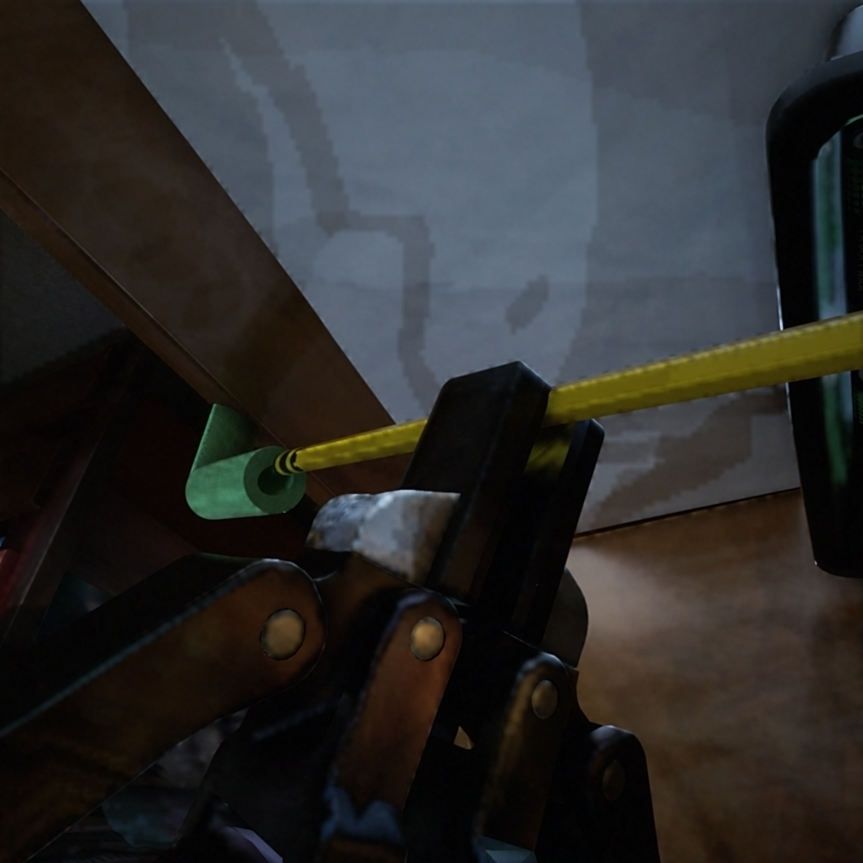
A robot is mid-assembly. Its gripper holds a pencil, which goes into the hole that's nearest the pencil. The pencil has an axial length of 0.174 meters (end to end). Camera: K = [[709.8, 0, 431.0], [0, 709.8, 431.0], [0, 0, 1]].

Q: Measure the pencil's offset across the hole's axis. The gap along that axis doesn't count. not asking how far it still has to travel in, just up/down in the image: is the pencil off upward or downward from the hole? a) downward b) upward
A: b
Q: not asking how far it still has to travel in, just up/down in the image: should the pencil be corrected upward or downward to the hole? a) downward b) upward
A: a
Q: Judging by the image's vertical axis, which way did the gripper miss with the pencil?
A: Up
